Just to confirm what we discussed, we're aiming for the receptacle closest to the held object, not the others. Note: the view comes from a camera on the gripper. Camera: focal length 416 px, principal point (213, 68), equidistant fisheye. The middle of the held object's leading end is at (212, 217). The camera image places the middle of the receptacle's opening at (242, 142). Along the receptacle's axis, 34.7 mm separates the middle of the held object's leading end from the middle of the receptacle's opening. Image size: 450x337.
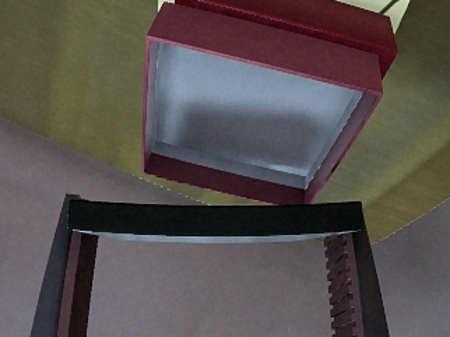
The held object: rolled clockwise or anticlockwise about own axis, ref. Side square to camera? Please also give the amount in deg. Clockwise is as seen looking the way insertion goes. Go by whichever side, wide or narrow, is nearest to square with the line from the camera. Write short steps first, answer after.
Across its leading end, its midline runs from (102, 213) to (321, 215)
Square to the camera, that would run from (102, 214) to (321, 214)
So it's rolled about 2° clockwise
Answer: 2 degrees clockwise

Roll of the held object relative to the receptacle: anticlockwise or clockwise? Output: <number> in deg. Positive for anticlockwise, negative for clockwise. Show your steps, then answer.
Across its leading end, its midline runs from (102, 213) to (321, 215)
Matched to the receptacle, that would run from (100, 212) to (318, 216)
So it's rolled about 4° anticlockwise
Answer: 4

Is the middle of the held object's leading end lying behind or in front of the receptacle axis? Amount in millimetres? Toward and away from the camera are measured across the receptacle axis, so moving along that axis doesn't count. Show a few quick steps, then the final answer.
Leading end at (212, 217), receptacle at (242, 142)
Gap along the axis ≈ 34.7 mm
Pushed straight in, it lands at (229, 140)
Its miss has a component of 0.8 px away from the viewer
Scale that way ≈ 1.55 px/mm
Offset = 0.8 / 1.55 = 0.5 mm
Answer: 0.5 mm behind

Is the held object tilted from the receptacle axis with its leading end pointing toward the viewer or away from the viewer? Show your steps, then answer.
If it were straight, the held object would be seen about 63° from end-on
It's seen about 85° from end-on
Its tail end leans 85 - 63 = 22° away from the viewer, so its leading end points toward the viewer
Answer: toward

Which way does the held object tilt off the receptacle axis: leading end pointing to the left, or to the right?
left

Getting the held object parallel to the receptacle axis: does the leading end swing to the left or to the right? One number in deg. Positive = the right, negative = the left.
12

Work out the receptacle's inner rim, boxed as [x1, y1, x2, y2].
[143, 38, 379, 210]

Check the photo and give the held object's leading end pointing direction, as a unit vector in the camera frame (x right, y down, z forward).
[0.00, -0.90, 0.43]

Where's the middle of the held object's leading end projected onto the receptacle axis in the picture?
(226, 220)
